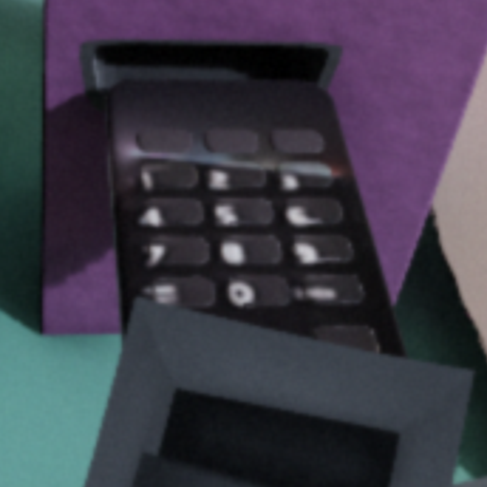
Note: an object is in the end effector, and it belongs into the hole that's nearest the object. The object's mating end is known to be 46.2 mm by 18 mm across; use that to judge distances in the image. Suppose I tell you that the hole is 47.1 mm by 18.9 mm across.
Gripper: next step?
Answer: Tilt the object's back end 4° to the far side, pivoting on its leading end. Move the object 0.0060 m to the near side. Then slide it straight in.
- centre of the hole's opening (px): (208, 78)
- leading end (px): (214, 106)
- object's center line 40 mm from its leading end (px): (240, 256)
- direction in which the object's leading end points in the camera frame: [-0.12, -0.65, 0.75]
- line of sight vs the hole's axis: 45°
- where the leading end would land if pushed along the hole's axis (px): (213, 98)
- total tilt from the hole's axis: 4°
